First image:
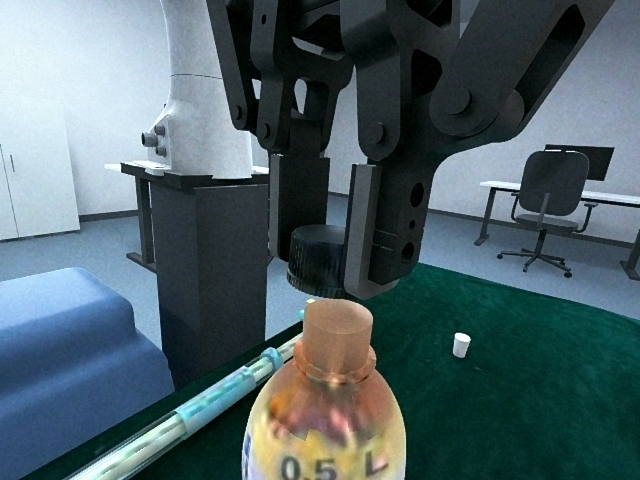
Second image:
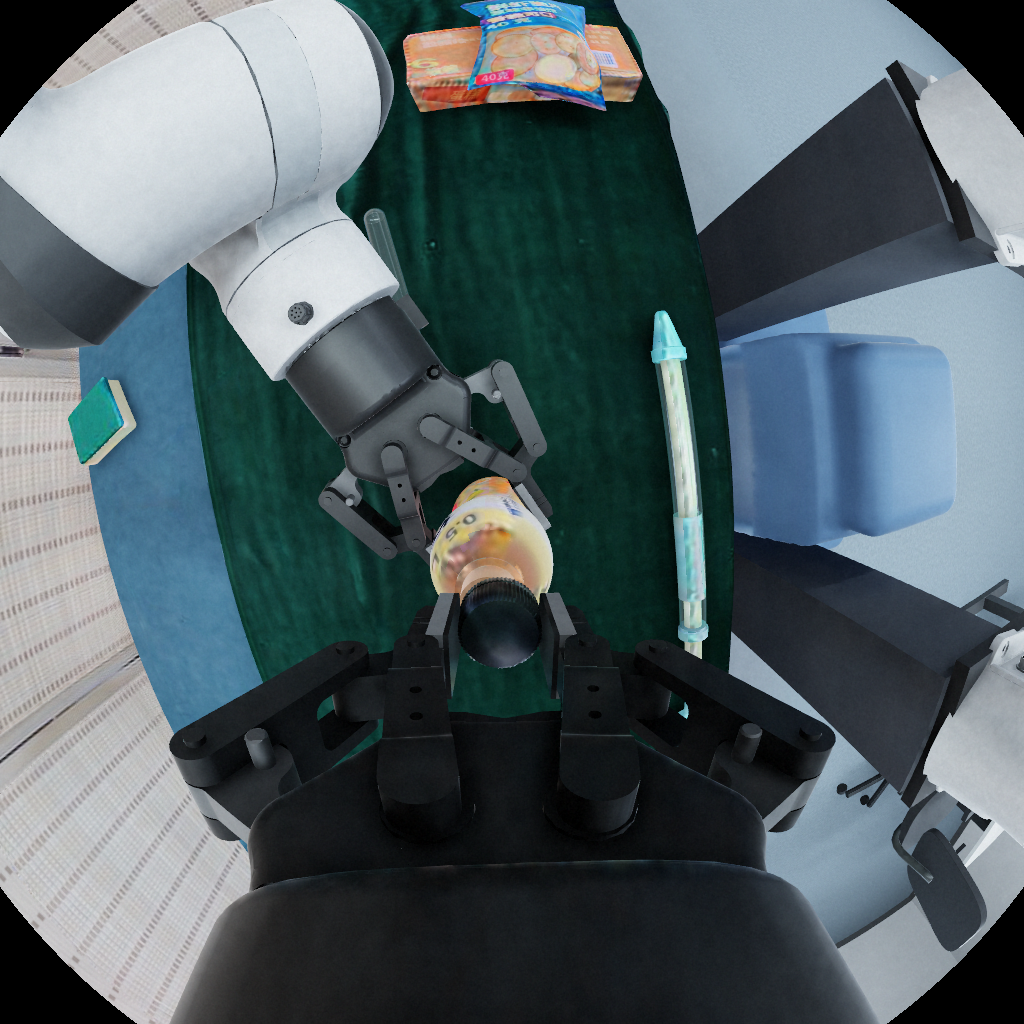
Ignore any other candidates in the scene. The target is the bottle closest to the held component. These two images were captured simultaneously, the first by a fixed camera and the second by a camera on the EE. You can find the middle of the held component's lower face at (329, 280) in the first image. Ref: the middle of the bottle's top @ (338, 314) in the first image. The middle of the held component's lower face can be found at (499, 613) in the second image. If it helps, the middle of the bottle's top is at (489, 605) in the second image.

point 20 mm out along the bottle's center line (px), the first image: (343, 261)
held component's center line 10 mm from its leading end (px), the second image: (499, 626)
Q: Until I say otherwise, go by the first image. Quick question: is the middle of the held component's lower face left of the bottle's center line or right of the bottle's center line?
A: left
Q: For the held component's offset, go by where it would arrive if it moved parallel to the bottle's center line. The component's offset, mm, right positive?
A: -4 mm
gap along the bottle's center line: 12 mm
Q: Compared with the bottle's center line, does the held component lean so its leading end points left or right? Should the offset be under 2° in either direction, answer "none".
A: none
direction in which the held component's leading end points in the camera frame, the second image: [-0.04, -0.22, 0.97]
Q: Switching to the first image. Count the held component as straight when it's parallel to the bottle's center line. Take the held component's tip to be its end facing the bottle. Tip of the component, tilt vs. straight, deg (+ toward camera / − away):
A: 2°
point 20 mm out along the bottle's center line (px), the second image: (488, 627)
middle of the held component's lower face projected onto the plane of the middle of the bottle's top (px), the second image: (499, 601)
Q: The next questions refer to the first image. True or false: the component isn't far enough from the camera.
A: False
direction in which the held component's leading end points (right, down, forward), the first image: [-0.10, 0.96, 0.25]
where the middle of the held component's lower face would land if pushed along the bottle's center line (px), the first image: (326, 311)
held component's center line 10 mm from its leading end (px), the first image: (332, 253)
